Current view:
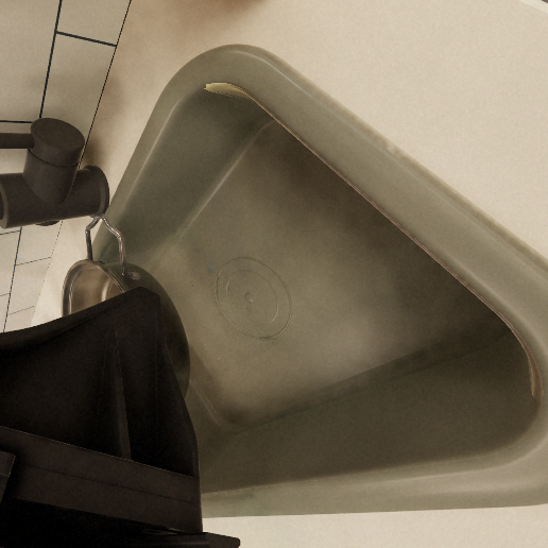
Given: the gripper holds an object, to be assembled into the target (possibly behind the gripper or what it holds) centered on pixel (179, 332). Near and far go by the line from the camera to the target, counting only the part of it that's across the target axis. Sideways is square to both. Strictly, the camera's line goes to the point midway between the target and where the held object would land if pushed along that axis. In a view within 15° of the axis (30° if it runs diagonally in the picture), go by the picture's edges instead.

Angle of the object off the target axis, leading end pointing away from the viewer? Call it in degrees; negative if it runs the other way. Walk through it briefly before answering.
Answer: Leading end at (141, 334)
10 mm back along its center line: (127, 339)
If it were straight, that would be at (128, 340)
The difference has a component of 0.0 px toward the viewer
At about 0.85 px/mm, that's 0.0 / 0.85 = 0.0 mm
Its back end leans asin(0.0 / 10) = 0° that way
Answer: 0
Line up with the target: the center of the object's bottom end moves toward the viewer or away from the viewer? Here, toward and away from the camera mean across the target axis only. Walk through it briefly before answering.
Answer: Leading end at (141, 334), target at (179, 332)
Gap along the axis ≈ 6.9 mm
Pushed straight in, it lands at (149, 330)
Its miss has a component of 25.4 px away from the viewer
Scale that way ≈ 1.0 px/mm
Offset = 25.4 / 1.0 = 25.4 mm
Answer: toward
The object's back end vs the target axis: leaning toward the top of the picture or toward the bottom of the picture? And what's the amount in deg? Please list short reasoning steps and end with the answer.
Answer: Leading end at (141, 334)
10 mm back along its center line: (127, 339)
If it were straight, that would be at (128, 340)
The difference has a component of 1.2 px toward the top of the picture
At about 1.77 px/mm, that's 1.2 / 1.77 = 0.7 mm
Its back end leans asin(0.7 / 10) = 4° that way, so its leading end points toward the bottom of the picture
Answer: 4° up
